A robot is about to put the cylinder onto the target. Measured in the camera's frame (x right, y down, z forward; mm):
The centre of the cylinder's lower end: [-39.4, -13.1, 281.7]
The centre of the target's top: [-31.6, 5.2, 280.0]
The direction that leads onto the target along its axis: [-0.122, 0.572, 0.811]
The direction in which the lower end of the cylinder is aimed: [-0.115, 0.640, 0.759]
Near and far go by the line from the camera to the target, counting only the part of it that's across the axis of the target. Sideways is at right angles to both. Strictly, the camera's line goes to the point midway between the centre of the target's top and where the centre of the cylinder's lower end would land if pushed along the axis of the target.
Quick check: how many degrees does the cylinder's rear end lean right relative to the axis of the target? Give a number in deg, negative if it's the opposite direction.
0
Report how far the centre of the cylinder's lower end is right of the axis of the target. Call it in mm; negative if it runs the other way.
-8.1
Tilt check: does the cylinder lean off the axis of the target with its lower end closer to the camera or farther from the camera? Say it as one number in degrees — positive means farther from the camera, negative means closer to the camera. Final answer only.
-5
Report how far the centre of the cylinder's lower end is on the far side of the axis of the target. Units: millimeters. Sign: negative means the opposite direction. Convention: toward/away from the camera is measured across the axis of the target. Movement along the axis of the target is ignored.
16.3
